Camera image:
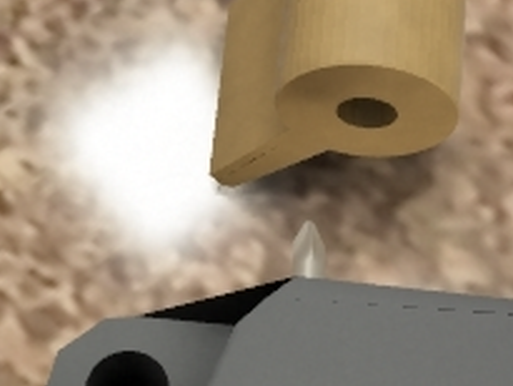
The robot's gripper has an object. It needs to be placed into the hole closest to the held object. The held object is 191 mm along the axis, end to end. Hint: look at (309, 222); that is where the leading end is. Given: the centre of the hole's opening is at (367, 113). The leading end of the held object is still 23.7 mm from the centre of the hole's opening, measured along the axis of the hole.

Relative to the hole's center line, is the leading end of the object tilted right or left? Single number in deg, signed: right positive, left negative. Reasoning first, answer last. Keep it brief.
Leading end at (309, 222)
10 mm back along its center line: (308, 271)
If it were straight, that would be at (304, 280)
The difference has a component of 3.7 px right
At about 6.49 px/mm, that's 3.7 / 6.49 = 0.6 mm
Its back end leans asin(0.6 / 10) = 3° that way, so its leading end points left
So: -3
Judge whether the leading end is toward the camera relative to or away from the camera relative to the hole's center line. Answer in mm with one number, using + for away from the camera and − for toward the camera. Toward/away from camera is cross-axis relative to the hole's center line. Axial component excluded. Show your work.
Leading end at (309, 222), hole at (367, 113)
Gap along the axis ≈ 23.7 mm
Pushed straight in, it lands at (321, 91)
Its miss has a component of 17.3 px toward the camera
Scale that way ≈ 3.04 px/mm
Offset = 17.3 / 3.04 = 5.7 mm
So: -5.7
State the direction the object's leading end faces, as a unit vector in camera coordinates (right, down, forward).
[-0.03, -0.79, 0.61]
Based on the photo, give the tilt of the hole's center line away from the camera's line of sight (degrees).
61
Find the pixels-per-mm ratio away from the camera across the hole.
3.0
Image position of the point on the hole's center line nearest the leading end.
(356, 241)
